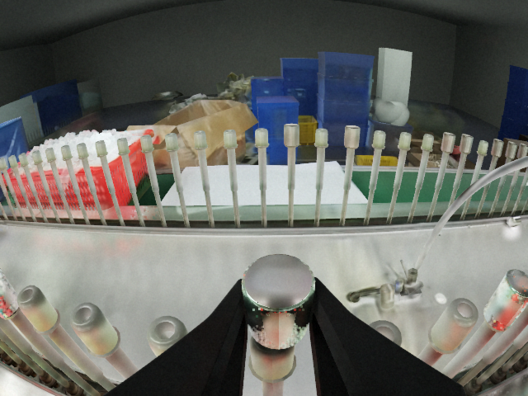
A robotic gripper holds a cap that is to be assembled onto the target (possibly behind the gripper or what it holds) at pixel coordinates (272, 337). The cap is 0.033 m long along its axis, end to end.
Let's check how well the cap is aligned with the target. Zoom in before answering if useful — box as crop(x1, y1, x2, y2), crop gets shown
crop(180, 220, 340, 380)
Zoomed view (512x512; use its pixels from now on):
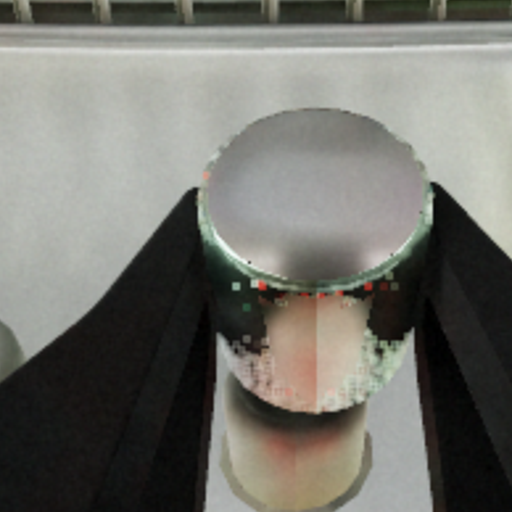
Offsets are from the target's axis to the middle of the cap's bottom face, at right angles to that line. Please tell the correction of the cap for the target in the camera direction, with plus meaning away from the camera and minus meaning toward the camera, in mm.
-5 mm
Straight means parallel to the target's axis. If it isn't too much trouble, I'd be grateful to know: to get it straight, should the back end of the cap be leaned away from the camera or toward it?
Away
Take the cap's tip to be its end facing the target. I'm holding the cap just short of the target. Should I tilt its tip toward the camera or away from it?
Toward the camera.
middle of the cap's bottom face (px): (314, 328)
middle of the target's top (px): (295, 375)
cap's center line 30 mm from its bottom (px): (315, 200)
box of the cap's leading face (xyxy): [220, 251, 409, 413]
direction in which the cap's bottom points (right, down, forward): [0.04, 0.81, 0.58]
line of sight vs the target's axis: 29°
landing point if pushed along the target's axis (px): (314, 347)
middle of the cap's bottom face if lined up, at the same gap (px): (295, 356)
